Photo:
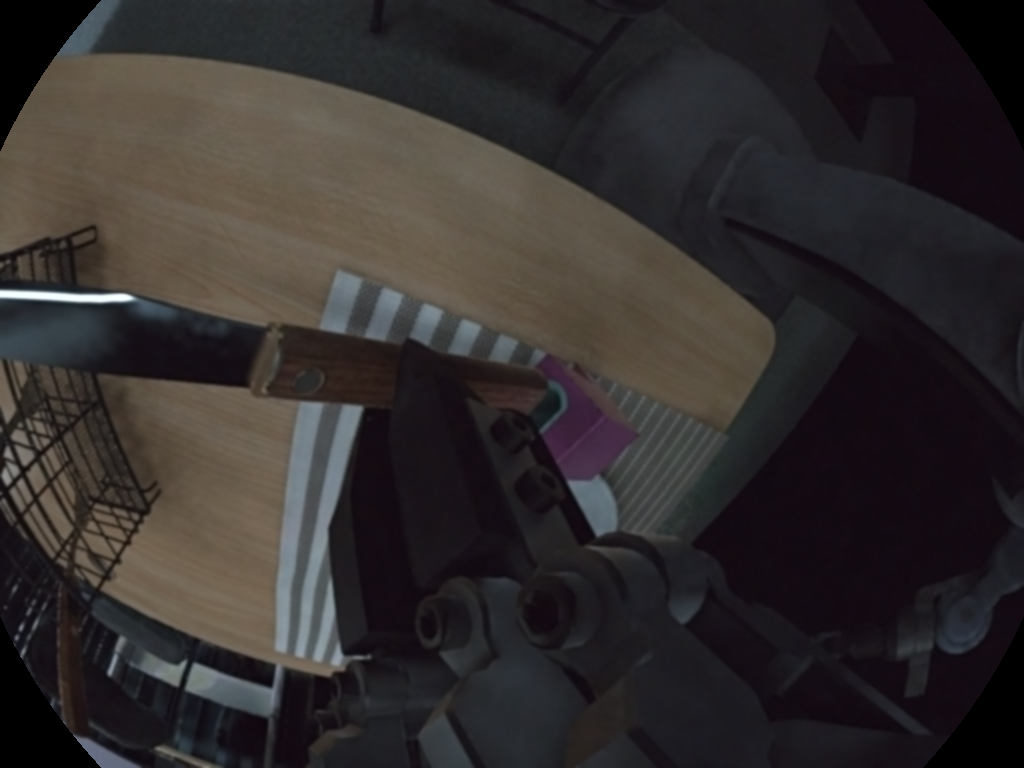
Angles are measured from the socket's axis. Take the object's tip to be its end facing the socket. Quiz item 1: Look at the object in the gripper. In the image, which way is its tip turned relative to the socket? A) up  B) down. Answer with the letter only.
A
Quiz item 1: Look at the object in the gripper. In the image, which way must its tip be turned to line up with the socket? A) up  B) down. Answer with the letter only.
B
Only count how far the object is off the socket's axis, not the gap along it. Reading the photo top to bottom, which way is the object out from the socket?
Toward the top
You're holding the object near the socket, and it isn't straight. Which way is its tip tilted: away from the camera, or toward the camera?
away
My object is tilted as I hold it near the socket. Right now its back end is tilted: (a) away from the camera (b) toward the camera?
b
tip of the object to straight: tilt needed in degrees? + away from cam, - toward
-4°
